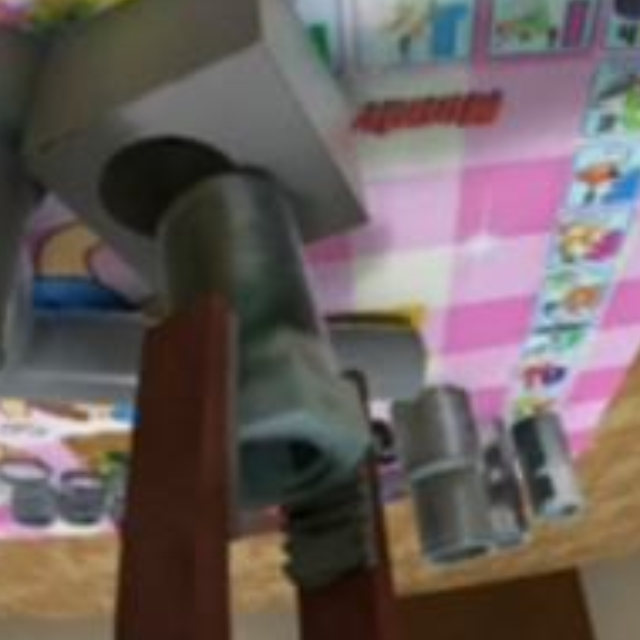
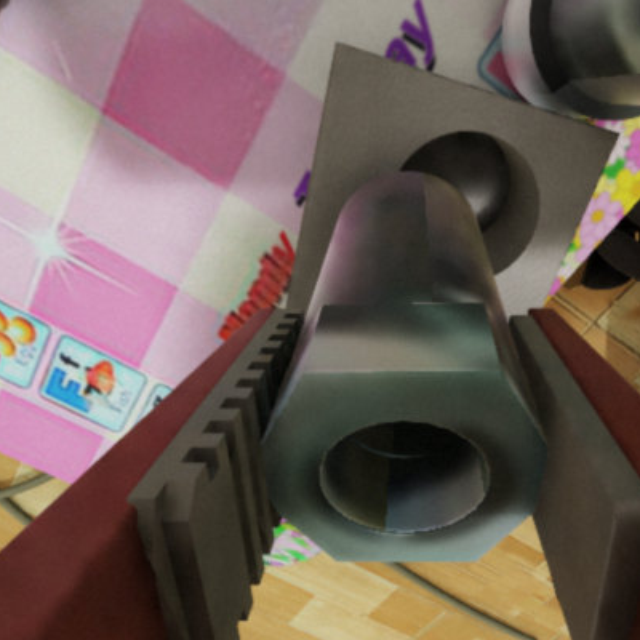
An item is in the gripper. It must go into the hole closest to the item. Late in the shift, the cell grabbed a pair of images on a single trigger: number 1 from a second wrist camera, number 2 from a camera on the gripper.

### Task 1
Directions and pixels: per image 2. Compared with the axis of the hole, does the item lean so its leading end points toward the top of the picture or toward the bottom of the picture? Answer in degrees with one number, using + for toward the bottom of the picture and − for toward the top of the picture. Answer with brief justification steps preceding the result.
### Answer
Leading end at (407, 244)
50 mm back along its center line: (405, 397)
If it were straight, that would be at (404, 351)
The difference has a component of 47.8 px toward the bottom of the picture
At about 6.5 px/mm, that's 47.8 / 6.5 = 7.4 mm
Its back end leans asin(7.4 / 50) = 9° that way, so its leading end points toward the top of the picture
Answer: -9

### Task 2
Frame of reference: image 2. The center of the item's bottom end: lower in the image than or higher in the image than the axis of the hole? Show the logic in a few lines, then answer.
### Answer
Leading end at (407, 244), hole at (463, 212)
Gap along the axis ≈ 7.3 mm
Pushed straight in, it lands at (407, 235)
Its miss has a component of 23.0 px toward the bottom of the picture
Scale that way ≈ 4.29 px/mm
Offset = 23.0 / 4.29 = 5.4 mm
Answer: lower
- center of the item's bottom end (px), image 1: (225, 228)
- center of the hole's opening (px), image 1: (170, 191)
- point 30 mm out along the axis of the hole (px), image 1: (167, 294)
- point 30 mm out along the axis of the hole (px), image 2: (480, 250)
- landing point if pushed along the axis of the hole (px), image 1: (224, 205)
